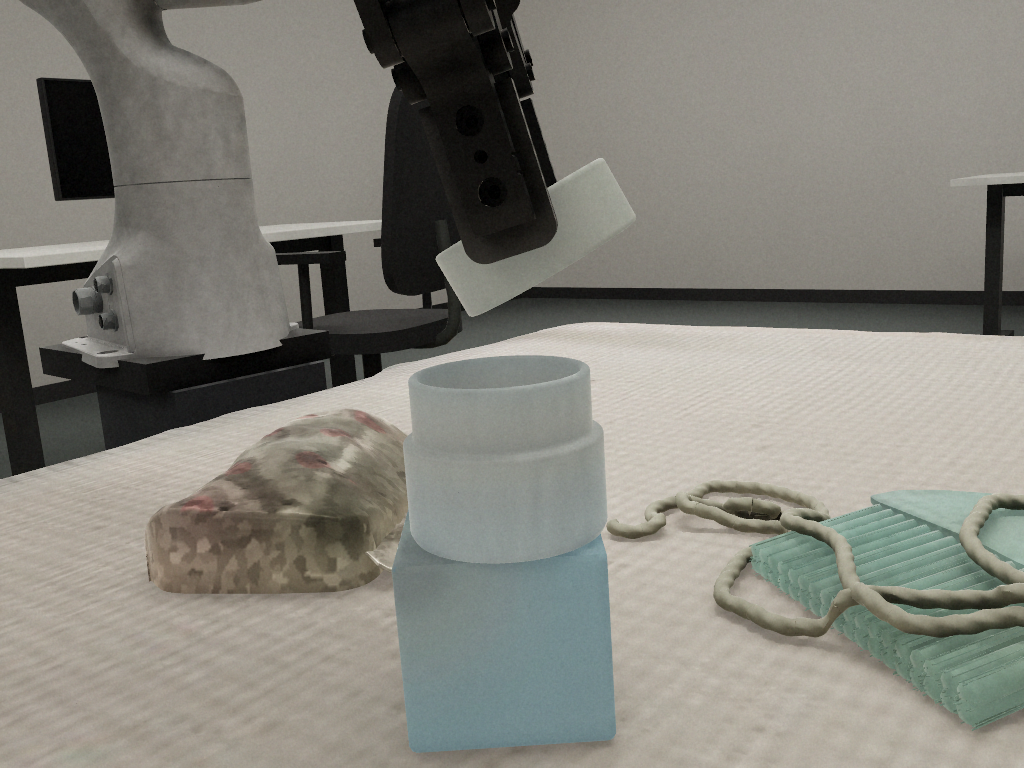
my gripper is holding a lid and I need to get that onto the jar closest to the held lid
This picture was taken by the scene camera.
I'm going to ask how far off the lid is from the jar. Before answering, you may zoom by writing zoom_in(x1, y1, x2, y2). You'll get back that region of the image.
zoom_in(230, 70, 750, 590)
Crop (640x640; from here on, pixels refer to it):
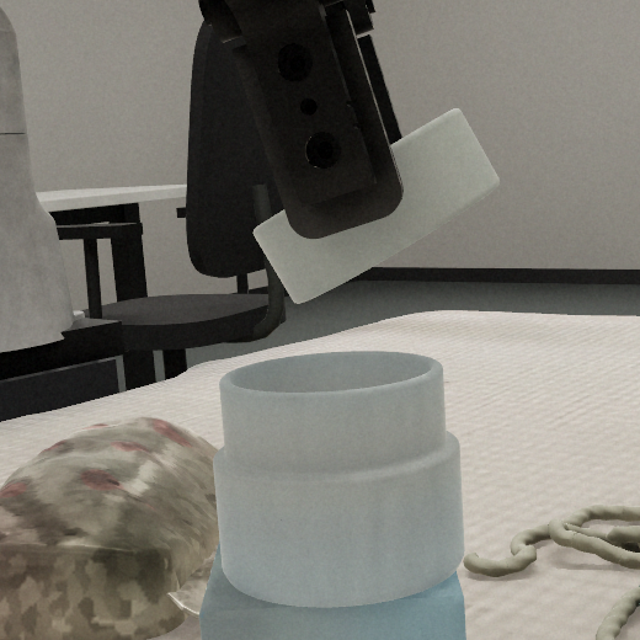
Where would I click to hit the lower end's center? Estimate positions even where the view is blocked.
(397, 244)
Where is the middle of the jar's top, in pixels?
(330, 370)
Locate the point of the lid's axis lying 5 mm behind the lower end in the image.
(385, 223)
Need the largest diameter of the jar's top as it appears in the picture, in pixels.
223 px
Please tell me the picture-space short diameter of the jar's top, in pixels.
41 px
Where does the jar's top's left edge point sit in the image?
(217, 377)
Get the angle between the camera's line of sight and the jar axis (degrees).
79 degrees
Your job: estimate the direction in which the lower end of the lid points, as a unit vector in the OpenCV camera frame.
[0.51, 0.85, 0.14]
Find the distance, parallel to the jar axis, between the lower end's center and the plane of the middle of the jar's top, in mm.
23 mm
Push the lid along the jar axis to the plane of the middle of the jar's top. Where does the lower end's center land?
(403, 350)
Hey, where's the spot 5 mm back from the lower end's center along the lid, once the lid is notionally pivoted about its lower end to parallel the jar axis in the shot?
(395, 220)
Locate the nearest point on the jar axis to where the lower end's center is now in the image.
(322, 256)
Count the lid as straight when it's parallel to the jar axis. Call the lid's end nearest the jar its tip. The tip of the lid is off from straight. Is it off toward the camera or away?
toward
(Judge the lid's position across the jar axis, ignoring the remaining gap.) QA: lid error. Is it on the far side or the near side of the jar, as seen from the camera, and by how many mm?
Far side, 18 mm
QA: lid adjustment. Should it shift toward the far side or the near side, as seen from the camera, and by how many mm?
Near side, 18 mm
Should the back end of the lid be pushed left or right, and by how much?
Right, 27°
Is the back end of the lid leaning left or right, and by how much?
Left, 27°
